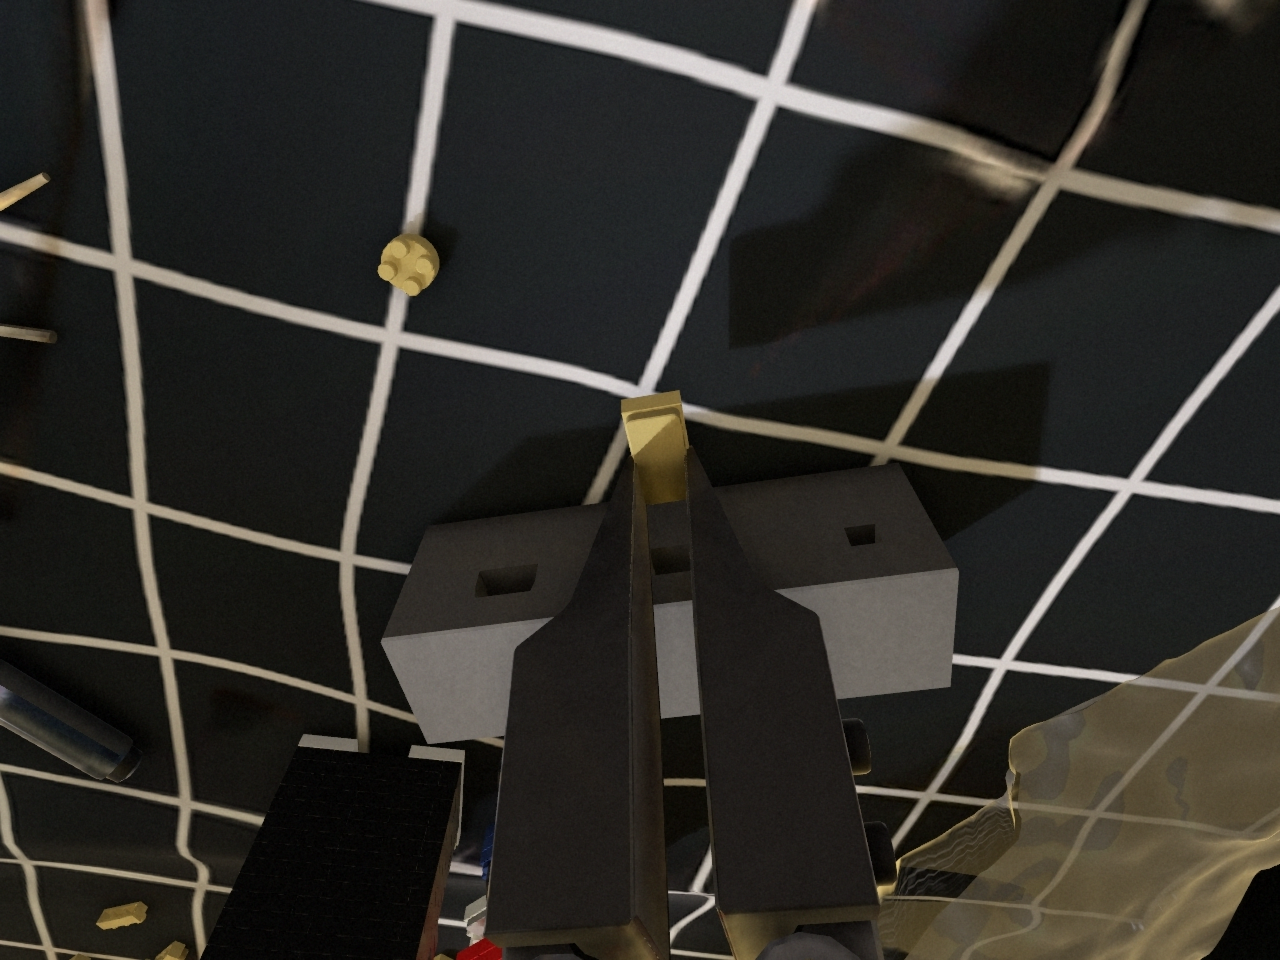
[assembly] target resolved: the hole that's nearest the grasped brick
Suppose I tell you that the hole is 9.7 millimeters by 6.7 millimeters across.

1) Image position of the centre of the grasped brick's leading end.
(669, 493)
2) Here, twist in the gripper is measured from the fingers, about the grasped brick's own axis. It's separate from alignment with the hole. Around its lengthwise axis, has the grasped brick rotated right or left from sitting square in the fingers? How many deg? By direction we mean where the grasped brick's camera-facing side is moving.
2° right
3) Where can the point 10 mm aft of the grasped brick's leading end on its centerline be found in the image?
(657, 438)
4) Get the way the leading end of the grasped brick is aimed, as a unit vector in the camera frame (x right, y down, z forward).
[0.18, 0.74, 0.65]
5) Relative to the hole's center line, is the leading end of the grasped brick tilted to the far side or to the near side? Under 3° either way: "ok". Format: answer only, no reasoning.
Far side
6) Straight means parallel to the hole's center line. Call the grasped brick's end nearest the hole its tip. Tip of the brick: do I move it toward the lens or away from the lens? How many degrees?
Toward the lens, 9°
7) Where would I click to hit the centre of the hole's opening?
(680, 558)
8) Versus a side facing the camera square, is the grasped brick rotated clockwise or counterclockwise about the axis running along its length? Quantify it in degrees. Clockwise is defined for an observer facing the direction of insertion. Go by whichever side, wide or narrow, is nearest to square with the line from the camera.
4° clockwise
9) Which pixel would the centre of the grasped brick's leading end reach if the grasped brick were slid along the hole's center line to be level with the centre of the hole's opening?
(682, 571)
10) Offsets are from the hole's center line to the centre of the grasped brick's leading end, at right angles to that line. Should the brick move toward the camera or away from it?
away
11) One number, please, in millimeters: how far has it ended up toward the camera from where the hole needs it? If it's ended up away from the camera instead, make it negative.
+3.2 mm
